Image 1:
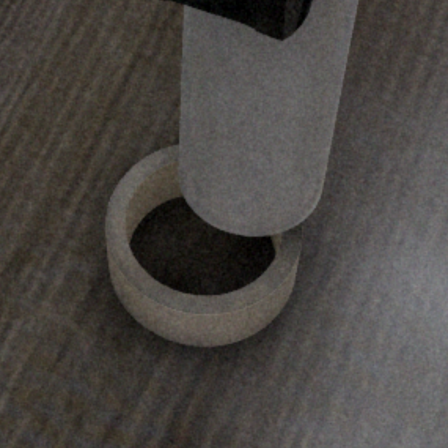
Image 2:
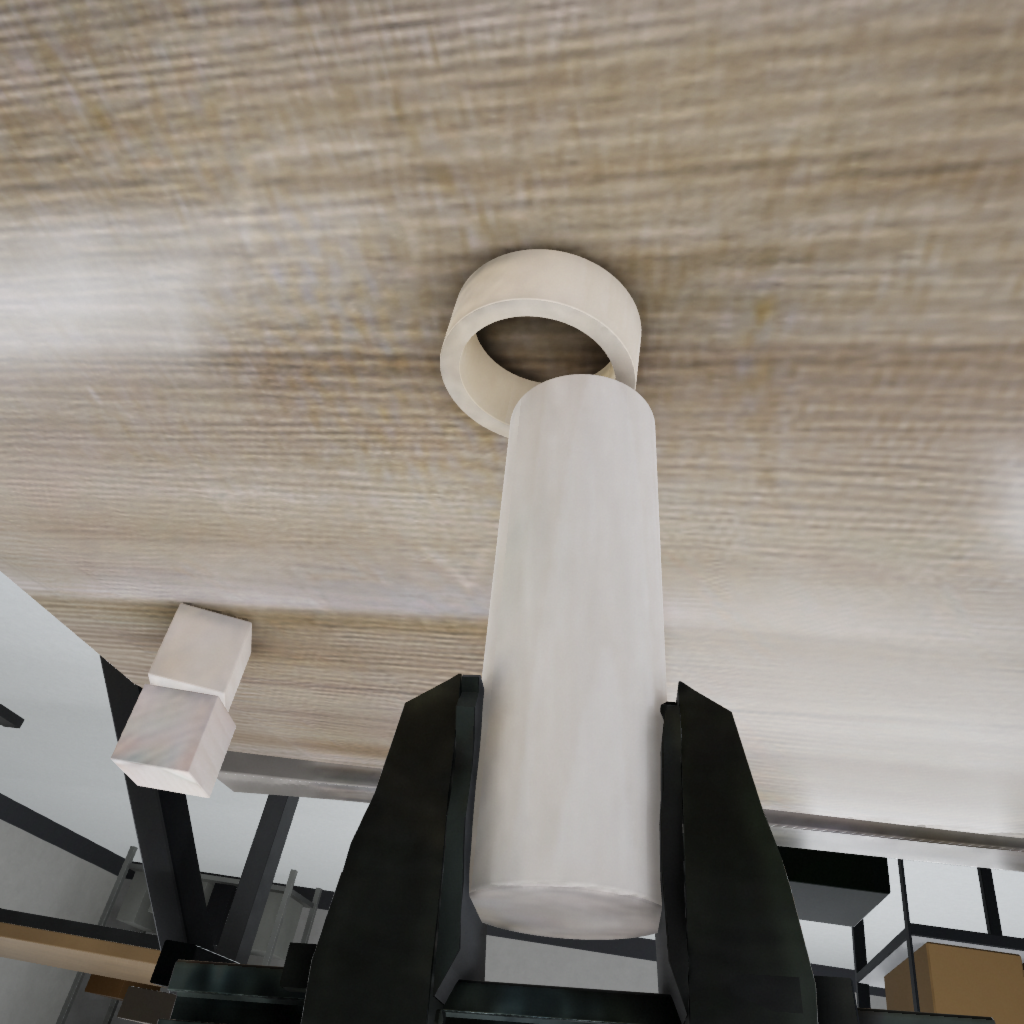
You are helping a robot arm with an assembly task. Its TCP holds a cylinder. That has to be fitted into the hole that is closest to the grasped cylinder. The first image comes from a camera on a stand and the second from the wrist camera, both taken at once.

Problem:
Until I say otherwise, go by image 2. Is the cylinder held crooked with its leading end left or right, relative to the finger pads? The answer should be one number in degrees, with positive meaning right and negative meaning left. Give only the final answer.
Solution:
0
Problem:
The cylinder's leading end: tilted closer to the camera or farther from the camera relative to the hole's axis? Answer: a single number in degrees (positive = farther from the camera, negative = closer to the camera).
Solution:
2
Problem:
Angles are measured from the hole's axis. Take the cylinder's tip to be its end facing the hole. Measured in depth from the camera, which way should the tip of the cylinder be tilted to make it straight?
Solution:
Toward the camera
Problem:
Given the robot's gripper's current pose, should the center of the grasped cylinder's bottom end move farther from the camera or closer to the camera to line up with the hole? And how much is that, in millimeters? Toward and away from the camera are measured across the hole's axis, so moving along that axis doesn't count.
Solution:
closer, 3.7 mm
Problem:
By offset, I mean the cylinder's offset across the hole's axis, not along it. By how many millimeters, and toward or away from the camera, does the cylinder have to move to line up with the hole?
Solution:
3.7 mm toward the camera.
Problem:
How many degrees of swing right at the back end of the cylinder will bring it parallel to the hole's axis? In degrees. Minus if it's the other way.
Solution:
-5
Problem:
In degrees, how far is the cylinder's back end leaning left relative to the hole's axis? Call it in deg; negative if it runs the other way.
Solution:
-5
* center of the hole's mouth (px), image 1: (203, 223)
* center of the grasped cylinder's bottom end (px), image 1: (249, 177)
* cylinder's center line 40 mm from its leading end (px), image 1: (264, 44)
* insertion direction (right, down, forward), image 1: [0.08, 0.60, 0.80]
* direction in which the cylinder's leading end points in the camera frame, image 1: [0.06, 0.67, 0.74]
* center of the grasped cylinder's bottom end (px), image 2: (582, 427)
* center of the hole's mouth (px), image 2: (536, 379)
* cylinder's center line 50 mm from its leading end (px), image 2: (574, 641)
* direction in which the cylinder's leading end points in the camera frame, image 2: [0.08, -0.78, 0.62]
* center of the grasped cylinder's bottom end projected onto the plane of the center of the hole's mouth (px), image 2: (586, 401)
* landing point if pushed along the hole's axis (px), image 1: (247, 196)
